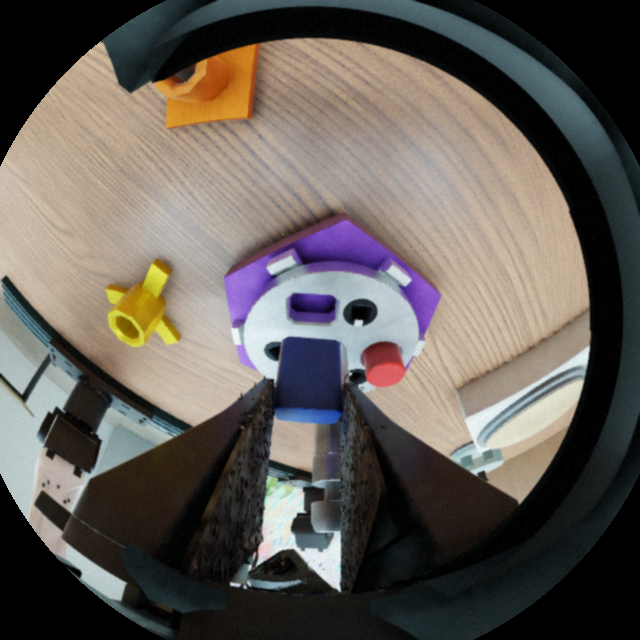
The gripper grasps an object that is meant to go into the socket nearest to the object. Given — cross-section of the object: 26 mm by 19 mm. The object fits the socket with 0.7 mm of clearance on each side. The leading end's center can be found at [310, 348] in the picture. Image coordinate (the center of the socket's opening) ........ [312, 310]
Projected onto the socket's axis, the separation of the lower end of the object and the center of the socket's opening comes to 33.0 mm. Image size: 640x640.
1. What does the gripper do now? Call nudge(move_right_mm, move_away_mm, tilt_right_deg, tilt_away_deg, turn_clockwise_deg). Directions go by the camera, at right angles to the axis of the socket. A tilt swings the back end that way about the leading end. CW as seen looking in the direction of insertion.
nudge(-0.4, 3.6, 0, -10, -2)
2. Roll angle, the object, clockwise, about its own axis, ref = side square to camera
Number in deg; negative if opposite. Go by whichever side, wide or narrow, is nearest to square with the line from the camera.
2
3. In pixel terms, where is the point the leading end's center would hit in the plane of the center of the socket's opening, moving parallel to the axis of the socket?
[313, 305]
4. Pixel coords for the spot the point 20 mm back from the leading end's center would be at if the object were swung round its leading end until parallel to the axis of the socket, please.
[309, 385]
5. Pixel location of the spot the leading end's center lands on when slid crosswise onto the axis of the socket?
[309, 354]
